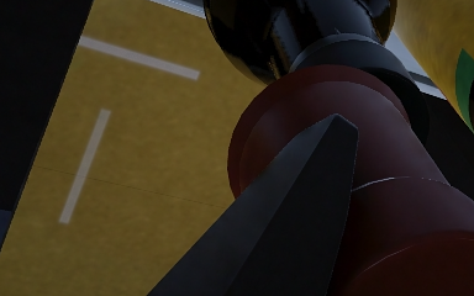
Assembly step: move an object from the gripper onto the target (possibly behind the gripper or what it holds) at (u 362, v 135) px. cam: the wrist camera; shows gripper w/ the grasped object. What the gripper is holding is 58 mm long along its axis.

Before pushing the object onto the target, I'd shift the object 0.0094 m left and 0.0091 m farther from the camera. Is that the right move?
No. That move goes the wrong way. Tilt the object's tail end 5.6° left and 7.9° farther from the camera, pivoting on its leading end. Move the object 0.0094 m right and 0.0091 m farther from the camera. Then slide it straight on.
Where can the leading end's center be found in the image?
(324, 157)
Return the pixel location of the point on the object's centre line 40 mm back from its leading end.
(389, 270)
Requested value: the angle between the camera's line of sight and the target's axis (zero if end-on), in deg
34.9°
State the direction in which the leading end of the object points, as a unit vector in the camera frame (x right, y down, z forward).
[-0.30, -0.25, 0.92]
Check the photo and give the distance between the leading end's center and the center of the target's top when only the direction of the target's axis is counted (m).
0.0149 m
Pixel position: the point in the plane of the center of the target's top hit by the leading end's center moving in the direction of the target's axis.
(311, 120)
